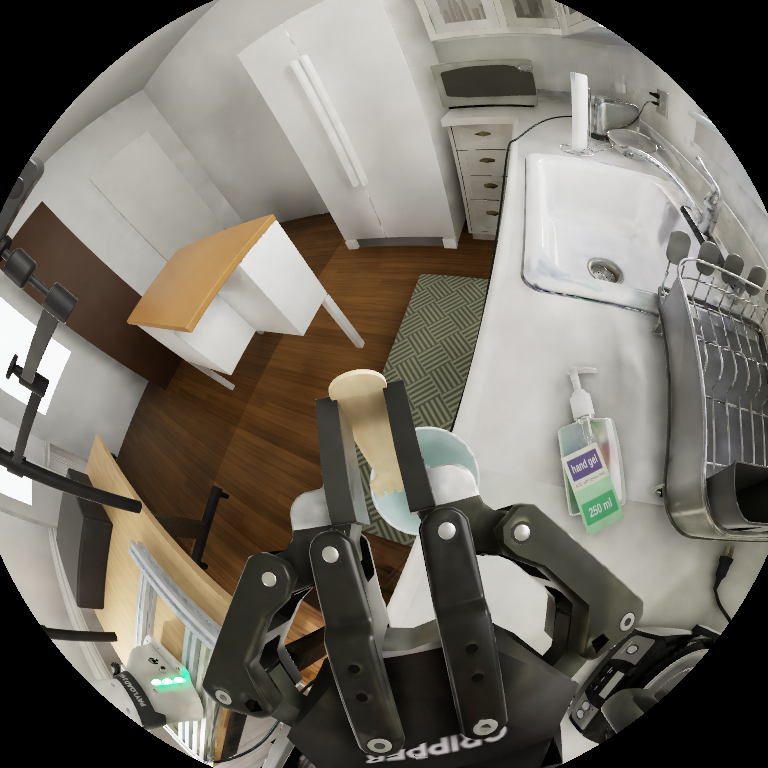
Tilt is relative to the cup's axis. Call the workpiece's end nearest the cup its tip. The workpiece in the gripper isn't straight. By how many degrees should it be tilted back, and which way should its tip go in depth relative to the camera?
9°, tip toward the camera
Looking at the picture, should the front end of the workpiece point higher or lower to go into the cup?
higher
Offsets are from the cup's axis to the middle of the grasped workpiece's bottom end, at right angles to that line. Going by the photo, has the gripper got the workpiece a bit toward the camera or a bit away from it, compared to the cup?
A bit away from the camera, 13.3 mm.
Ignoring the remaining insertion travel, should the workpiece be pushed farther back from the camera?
No.
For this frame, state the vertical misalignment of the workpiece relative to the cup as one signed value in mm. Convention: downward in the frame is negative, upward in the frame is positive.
-18.4 mm
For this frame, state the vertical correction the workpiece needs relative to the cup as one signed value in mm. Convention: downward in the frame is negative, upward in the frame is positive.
+18.4 mm
